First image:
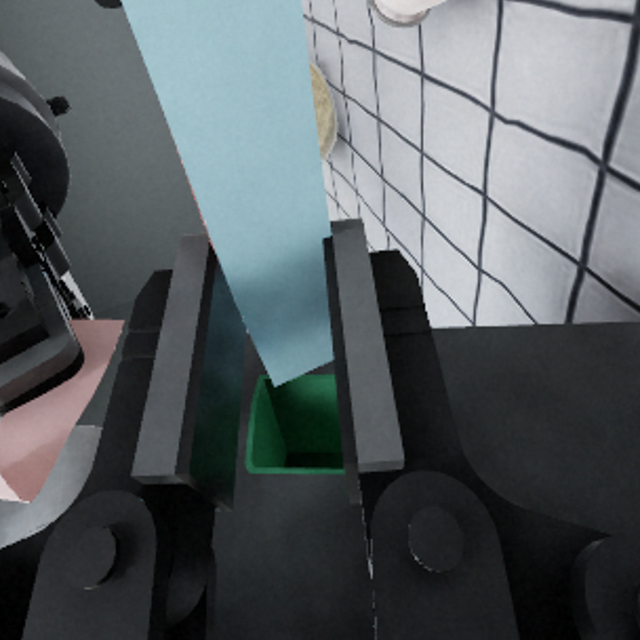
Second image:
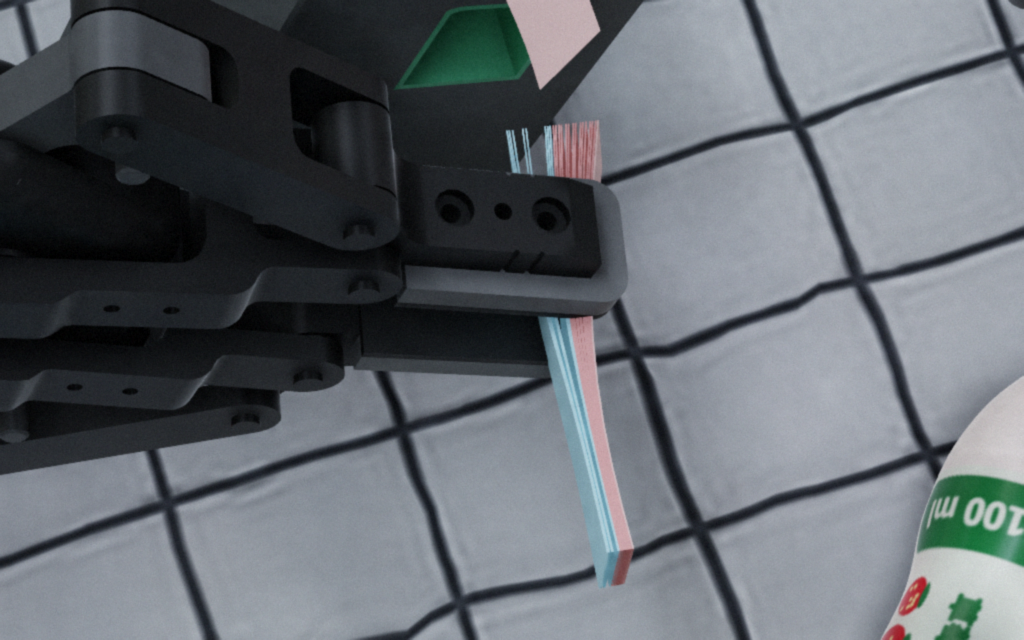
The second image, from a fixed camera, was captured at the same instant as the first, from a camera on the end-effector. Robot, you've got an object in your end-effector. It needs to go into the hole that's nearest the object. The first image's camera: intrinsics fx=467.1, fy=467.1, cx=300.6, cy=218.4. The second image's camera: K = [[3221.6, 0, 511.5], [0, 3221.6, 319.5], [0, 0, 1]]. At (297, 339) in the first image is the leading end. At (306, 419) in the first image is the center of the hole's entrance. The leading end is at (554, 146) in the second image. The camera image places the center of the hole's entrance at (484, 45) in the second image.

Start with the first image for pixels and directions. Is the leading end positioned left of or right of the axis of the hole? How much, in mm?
2.0 mm right
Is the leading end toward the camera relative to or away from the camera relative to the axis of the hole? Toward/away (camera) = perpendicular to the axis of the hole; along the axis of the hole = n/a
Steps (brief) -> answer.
The first image: leading end at (297, 339), hole at (306, 419)
The second image: leading end at (554, 146), hole at (484, 45)
Let g be the gap along the axis, d the offset away from the first image's camera, and s the offset to the right in the first image
s ≈ 2.0 mm
In the first image it looks 15.8 mm out along the axis: 0.49 g + 0.87 d - 0.02 s = 15.8
In the second image it looks 19.6 mm out along the axis: 0.89 g + 0.11 d + 0.43 s = 19.6
Solving: g = 20.2 mm, d = 6.8 mm
Final answer: away
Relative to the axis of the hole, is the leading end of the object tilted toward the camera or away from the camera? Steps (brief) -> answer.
If it were straight, the object would be seen about 38° from end-on
It's seen about 29° from end-on
Its rear end leans 38 - 29 = 9° toward the camera, so its leading end points away from the camera
Final answer: away
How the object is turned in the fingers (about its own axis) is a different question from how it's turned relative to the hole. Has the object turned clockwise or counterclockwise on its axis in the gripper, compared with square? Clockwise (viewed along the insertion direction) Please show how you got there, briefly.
Across its leading end, its midline runs from (258, 356) to (334, 322)
Square in the fingers, that would run from (255, 342) to (338, 336)
So it's rolled about 22° counterclockwise
Final answer: counterclockwise
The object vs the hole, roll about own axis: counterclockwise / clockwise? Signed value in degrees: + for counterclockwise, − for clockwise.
26
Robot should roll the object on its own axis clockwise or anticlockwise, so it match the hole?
clockwise
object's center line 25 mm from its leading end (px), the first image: (280, 269)
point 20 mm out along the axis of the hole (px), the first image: (294, 368)
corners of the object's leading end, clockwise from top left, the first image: (246, 327), (319, 295), (350, 351), (271, 388)
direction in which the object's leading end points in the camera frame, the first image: [0.11, 0.67, 0.73]
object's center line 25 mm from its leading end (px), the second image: (573, 282)
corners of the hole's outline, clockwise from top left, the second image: (454, 8), (568, 4), (513, 80), (402, 85)
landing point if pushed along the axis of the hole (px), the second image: (522, 44)
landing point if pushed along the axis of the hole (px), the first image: (308, 391)
